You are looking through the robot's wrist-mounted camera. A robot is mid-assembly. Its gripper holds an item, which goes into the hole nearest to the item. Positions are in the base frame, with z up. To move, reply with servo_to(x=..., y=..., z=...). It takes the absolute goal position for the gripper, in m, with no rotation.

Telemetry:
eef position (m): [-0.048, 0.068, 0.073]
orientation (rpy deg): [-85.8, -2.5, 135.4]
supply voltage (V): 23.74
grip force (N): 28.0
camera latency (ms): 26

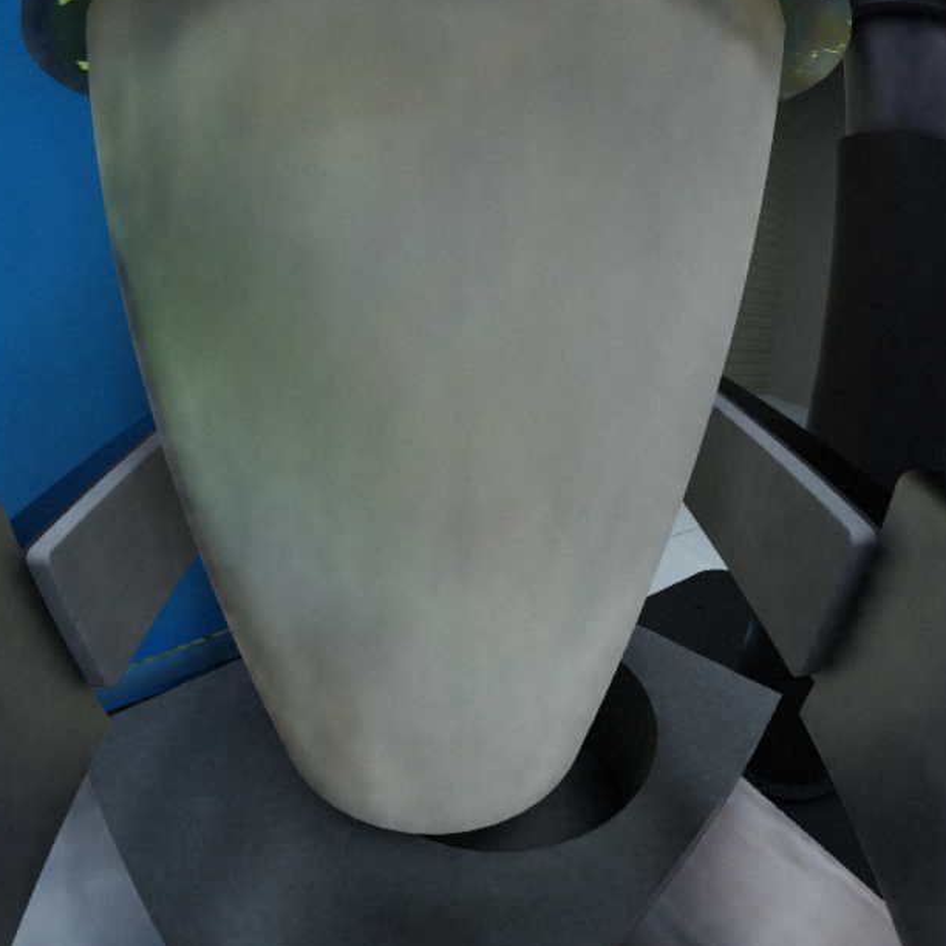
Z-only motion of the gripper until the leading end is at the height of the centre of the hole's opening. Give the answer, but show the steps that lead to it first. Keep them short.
Now at [-0.048, 0.068, 0.073]
Move by [0.000, 0.000, -0.003]
x: -0.048 + 0.000 = -0.048
y: 0.068 + 0.000 = 0.068
z: 0.073 - 0.003 = 0.070
=> servo_to(x=-0.048, y=0.068, z=0.070)

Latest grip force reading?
28.0 N

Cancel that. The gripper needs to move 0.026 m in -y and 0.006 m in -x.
servo_to(x=-0.054, y=0.042, z=0.073)
